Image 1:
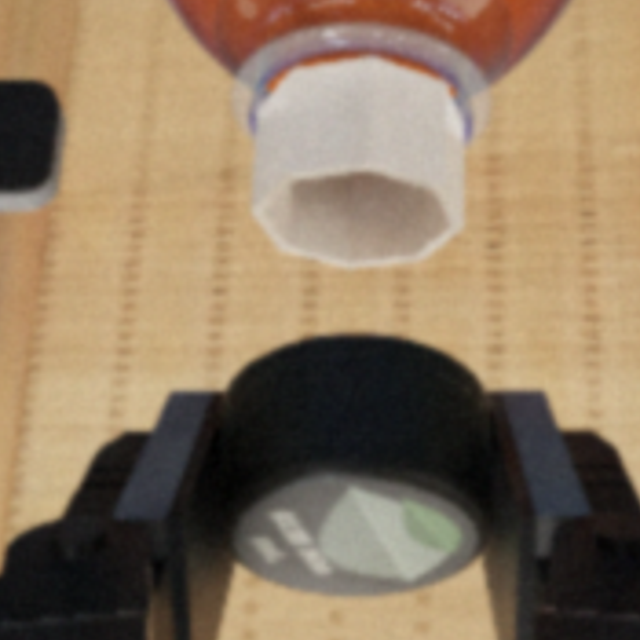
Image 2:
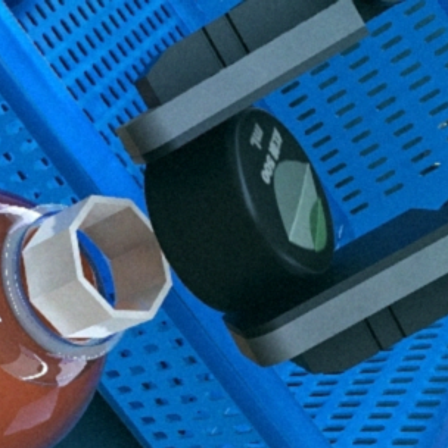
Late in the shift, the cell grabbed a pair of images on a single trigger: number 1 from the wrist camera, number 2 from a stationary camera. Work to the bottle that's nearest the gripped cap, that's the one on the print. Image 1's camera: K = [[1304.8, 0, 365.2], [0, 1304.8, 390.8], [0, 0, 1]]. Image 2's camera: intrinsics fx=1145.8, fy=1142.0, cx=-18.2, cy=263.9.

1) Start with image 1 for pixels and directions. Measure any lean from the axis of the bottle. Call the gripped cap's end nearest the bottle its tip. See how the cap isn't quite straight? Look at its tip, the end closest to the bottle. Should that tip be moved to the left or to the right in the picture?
Right
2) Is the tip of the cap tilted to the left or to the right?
The tip is tilted to the left.
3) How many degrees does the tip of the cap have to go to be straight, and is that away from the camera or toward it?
12°, toward the camera
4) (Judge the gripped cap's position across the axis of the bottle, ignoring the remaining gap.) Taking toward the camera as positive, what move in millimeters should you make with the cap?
4 mm
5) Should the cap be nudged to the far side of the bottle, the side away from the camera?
No
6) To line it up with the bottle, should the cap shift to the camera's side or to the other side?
the camera's side
